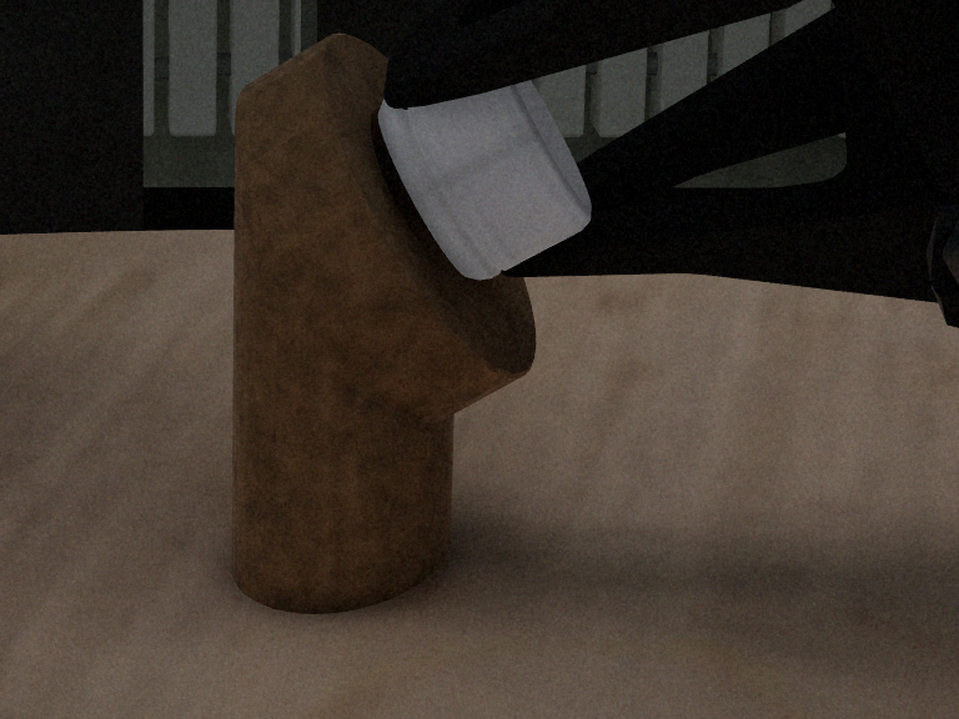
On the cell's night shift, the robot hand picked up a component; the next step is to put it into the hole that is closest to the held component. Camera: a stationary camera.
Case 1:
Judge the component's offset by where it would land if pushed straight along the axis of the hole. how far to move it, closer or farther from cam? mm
farther, 9.7 mm
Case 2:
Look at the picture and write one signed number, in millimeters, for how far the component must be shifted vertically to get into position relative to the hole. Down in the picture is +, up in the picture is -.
+1.8 mm
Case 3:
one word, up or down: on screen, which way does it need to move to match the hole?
down
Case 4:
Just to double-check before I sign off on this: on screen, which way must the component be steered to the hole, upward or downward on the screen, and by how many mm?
Downward, 1.8 mm
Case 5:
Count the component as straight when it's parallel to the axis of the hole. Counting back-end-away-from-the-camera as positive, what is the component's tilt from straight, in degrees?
8 degrees
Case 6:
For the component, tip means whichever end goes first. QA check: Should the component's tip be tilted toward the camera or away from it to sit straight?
The tip should be tilted 8° away from the camera.
